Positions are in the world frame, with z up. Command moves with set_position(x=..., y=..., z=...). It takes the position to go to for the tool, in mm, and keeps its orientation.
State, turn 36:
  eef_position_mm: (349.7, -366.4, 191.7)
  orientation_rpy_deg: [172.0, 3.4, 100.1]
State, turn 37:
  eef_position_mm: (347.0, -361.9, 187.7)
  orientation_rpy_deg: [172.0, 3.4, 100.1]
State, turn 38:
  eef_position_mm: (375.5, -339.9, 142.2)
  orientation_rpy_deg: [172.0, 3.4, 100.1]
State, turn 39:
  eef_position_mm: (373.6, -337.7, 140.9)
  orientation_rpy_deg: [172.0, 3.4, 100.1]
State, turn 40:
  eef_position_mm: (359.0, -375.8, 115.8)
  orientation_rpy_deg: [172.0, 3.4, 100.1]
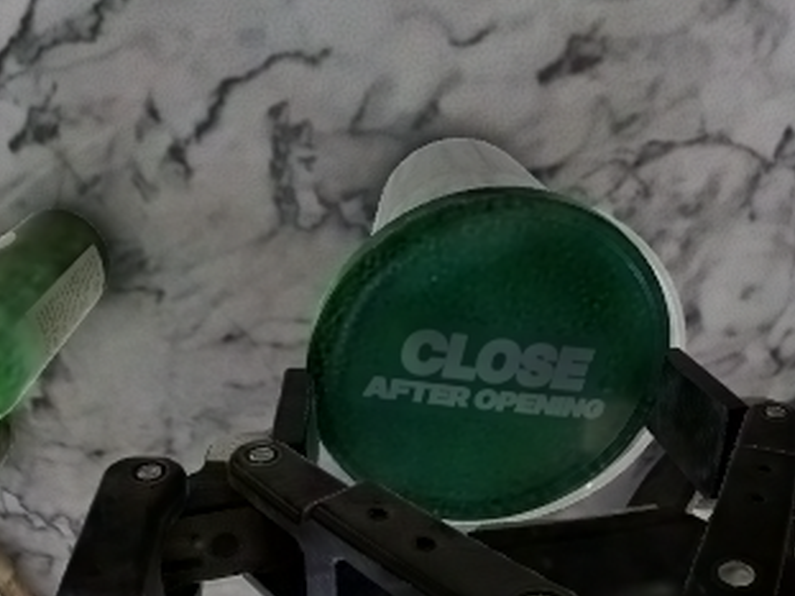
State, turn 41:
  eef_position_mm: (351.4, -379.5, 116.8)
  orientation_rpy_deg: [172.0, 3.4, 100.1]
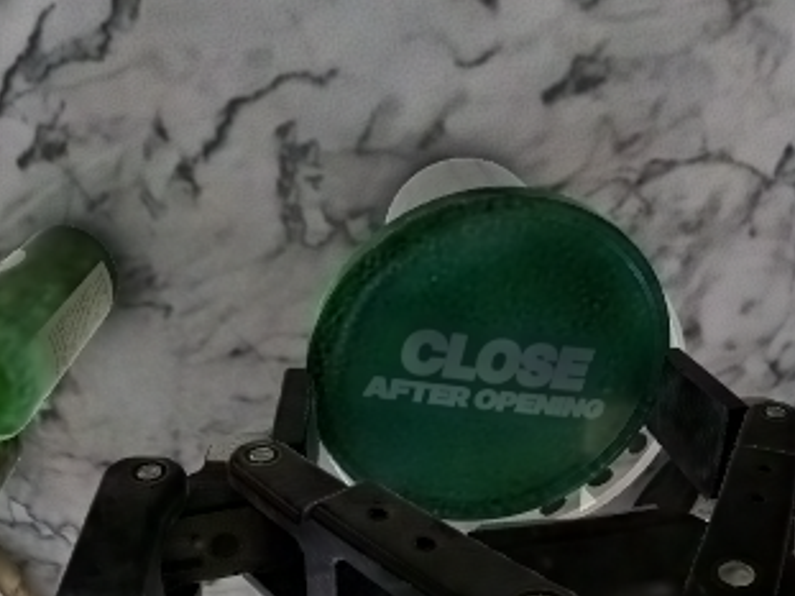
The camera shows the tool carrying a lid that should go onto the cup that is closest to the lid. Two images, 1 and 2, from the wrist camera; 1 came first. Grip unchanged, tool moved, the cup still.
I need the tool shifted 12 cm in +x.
set_position(x=471.4, y=-379.5, z=116.8)

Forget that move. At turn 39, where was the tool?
(373.6, -337.7, 140.9)
